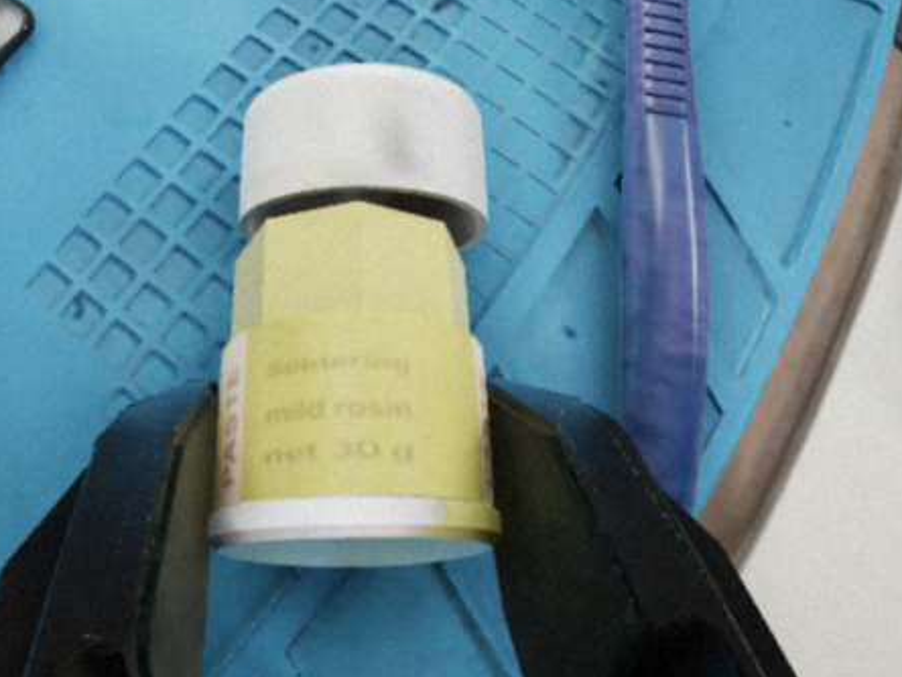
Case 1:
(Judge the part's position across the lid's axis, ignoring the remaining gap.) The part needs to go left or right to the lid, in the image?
Right
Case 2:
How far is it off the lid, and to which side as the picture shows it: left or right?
1.8 mm to the left
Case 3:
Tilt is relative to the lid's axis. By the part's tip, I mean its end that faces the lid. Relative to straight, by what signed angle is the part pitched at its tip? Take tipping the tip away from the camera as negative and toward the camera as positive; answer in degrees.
-12°
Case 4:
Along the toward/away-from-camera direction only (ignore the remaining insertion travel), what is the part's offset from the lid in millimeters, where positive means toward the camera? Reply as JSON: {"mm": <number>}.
{"mm": 2.5}
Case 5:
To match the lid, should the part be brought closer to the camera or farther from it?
Farther
